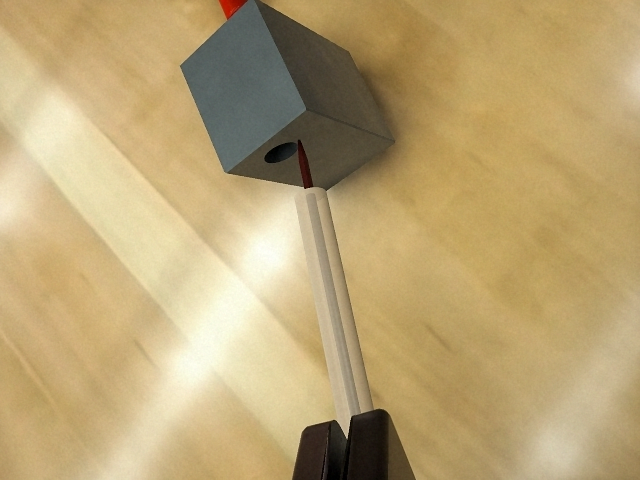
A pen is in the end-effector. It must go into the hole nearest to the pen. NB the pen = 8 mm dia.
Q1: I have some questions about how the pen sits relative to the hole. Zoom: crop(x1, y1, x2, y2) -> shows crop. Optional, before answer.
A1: crop(230, 90, 390, 250)
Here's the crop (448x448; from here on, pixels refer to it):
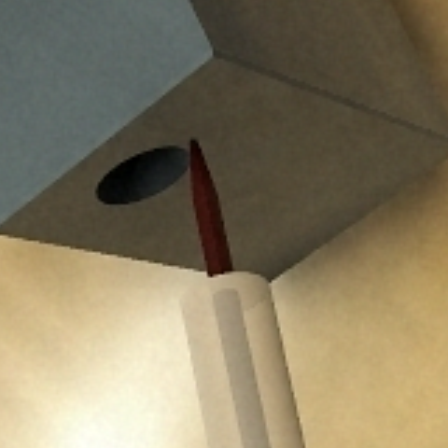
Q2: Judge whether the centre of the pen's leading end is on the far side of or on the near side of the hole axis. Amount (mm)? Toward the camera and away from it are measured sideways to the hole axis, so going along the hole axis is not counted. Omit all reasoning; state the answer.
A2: near side, 5.1 mm
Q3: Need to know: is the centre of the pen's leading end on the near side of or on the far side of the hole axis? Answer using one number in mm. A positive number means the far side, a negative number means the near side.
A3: -5.1
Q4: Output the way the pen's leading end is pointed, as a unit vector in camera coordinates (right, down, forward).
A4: [-0.19, -0.90, 0.39]
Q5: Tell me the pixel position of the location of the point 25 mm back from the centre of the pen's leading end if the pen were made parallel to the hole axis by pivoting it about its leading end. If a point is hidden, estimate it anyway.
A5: (305, 379)
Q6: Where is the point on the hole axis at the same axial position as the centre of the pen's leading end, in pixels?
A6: (149, 188)
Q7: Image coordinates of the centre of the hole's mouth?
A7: (143, 176)
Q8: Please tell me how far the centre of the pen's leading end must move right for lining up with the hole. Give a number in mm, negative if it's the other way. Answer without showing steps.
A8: -5.5
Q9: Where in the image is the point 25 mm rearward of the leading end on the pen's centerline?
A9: (244, 387)
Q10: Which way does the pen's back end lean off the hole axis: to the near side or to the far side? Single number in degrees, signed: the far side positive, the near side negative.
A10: -7.3
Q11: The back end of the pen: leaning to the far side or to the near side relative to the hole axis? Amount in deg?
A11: near side, 7.3°
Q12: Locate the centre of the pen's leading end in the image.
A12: (193, 141)
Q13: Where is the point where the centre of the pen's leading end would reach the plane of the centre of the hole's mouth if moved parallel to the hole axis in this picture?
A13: (187, 129)
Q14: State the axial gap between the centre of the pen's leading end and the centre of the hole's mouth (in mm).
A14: 1.3 mm
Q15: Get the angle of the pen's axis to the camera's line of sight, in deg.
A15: 57.8°
